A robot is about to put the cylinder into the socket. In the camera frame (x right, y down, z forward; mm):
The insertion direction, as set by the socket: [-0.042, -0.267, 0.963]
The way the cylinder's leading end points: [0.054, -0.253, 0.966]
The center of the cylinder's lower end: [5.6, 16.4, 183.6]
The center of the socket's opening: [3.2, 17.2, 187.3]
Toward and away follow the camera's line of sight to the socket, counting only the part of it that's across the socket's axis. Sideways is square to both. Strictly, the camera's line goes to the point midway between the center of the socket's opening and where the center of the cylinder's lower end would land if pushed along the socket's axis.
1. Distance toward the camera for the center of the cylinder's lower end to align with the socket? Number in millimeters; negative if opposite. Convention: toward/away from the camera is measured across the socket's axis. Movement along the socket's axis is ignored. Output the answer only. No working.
-1.4

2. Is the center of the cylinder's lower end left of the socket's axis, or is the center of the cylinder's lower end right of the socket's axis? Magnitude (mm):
right, 2.4 mm

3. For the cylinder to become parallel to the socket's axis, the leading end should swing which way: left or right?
left

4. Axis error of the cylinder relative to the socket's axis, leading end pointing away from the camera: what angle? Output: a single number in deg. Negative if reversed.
2
